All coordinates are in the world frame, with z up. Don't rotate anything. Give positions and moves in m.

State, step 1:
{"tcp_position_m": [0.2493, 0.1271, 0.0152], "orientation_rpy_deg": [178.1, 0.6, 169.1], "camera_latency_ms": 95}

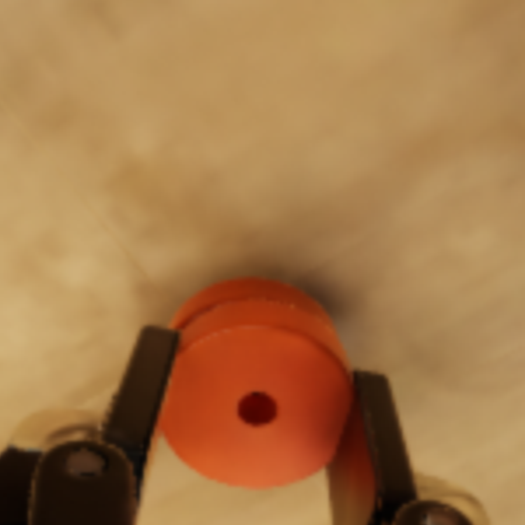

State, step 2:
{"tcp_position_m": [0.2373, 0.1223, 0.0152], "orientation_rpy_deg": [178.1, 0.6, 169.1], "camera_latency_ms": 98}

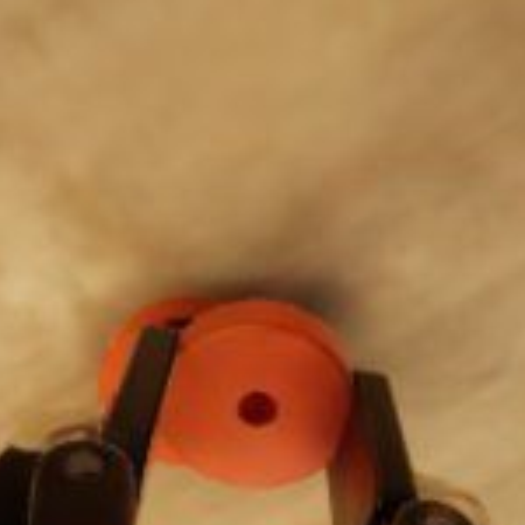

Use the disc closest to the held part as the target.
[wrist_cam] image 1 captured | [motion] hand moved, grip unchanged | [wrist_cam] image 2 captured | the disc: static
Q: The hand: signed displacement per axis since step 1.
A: [-0.0120, -0.0048, 0.0000]

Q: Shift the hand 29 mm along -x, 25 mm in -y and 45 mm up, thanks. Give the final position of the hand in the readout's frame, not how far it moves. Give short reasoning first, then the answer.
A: Now at [0.2373, 0.1223, 0.0152]
Move by [-0.0290, -0.0250, 0.0450]
x: 0.2373 - 0.0290 = 0.2083
y: 0.1223 - 0.0250 = 0.0973
z: 0.0152 + 0.0450 = 0.0602
Final answer: [0.2083, 0.0973, 0.0602]
